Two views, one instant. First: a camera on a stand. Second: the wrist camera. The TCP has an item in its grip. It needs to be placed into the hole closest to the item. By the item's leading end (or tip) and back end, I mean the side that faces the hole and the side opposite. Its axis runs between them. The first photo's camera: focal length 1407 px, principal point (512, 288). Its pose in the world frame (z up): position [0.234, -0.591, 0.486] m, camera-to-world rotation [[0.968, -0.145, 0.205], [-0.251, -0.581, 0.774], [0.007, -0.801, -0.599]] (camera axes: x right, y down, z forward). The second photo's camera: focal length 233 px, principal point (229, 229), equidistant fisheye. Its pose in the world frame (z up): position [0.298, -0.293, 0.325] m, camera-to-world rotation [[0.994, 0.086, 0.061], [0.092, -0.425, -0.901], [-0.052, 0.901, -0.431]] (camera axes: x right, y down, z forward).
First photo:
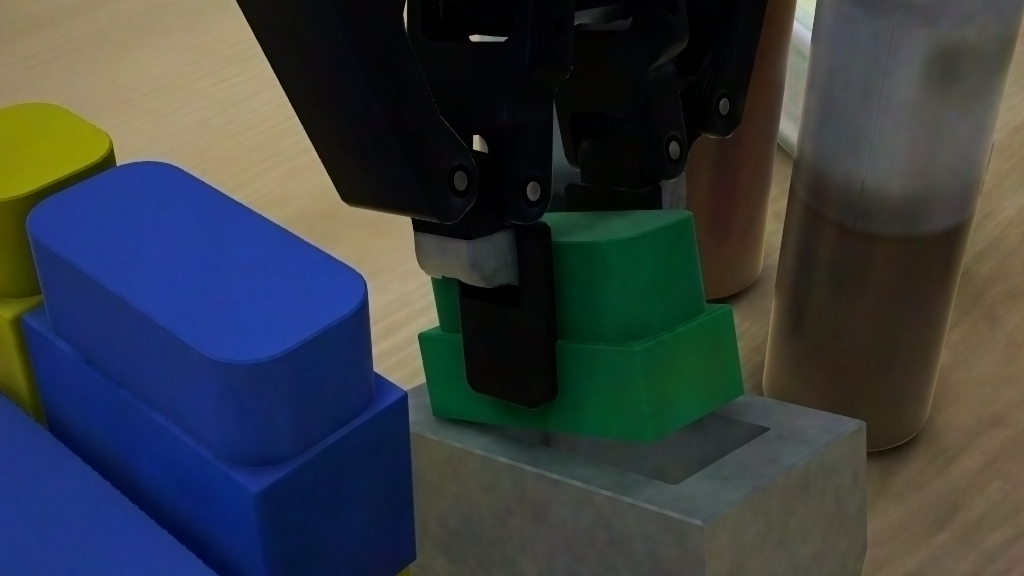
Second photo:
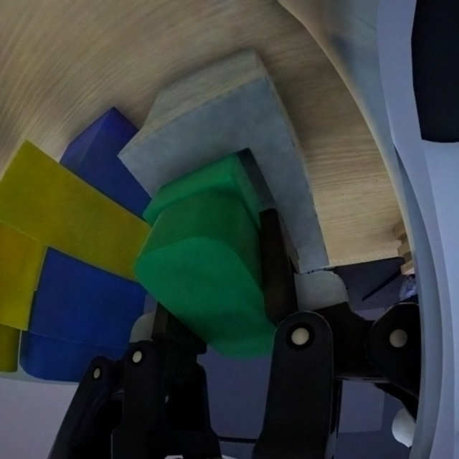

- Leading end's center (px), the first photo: (582, 405)
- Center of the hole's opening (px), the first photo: (601, 421)
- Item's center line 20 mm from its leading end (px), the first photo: (567, 314)
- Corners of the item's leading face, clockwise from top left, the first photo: (431, 416), (527, 374), (746, 393), (651, 443)
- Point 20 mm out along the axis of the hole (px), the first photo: (595, 333)
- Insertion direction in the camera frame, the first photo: [0.08, 0.95, 0.29]
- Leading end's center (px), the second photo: (234, 235)
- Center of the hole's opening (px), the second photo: (243, 227)
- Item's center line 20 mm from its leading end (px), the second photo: (231, 272)
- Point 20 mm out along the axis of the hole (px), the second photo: (245, 266)
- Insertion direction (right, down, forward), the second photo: [0.02, -0.70, 0.72]
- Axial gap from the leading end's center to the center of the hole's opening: 4.7 mm
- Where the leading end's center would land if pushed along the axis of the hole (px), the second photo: (234, 227)
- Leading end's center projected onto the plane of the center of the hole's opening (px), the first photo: (584, 425)
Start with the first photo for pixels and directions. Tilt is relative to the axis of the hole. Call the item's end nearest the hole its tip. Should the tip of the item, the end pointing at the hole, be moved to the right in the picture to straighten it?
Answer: No
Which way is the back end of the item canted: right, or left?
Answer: It's canted left.
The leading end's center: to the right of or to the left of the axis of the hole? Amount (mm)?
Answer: 3.7 mm left
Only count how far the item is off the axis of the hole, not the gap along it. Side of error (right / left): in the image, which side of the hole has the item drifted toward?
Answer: Left
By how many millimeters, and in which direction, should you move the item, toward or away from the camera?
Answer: 1.5 mm away from the camera
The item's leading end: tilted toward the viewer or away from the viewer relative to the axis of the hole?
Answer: Toward
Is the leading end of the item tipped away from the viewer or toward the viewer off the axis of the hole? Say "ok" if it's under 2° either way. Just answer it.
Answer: Toward
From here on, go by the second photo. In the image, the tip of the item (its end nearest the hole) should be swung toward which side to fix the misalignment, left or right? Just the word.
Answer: left
